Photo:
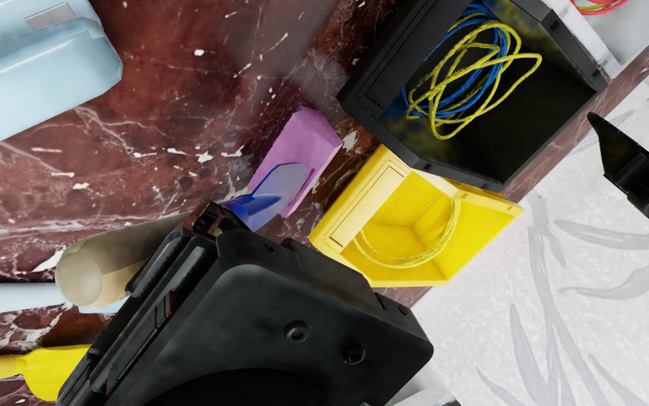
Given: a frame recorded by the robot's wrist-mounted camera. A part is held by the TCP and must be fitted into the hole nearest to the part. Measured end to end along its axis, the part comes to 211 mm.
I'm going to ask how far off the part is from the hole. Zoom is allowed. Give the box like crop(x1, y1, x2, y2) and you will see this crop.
crop(190, 140, 370, 320)
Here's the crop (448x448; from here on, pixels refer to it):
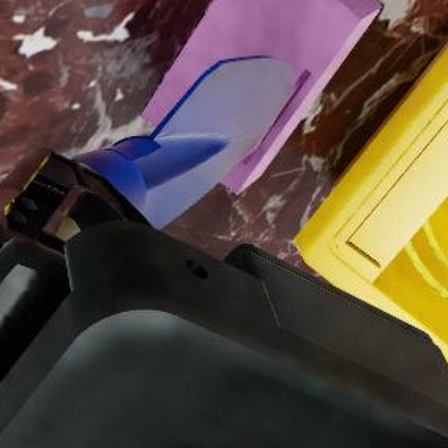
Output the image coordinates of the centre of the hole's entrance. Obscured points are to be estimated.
(274, 117)
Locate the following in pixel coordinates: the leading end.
(262, 133)
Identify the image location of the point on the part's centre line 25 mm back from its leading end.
(232, 142)
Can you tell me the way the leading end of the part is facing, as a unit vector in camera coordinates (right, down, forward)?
[0.25, -0.11, 0.96]
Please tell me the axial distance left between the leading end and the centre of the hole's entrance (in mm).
9.9
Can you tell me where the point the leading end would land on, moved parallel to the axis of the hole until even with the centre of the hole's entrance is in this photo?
(275, 123)
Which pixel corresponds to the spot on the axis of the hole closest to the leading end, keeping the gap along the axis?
(260, 126)
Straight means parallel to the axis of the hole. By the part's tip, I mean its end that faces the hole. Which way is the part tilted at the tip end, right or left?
Left
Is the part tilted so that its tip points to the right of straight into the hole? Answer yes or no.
no
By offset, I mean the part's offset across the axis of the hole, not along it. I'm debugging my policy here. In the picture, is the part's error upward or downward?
Downward
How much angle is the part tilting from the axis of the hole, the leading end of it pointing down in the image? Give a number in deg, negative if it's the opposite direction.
11.0
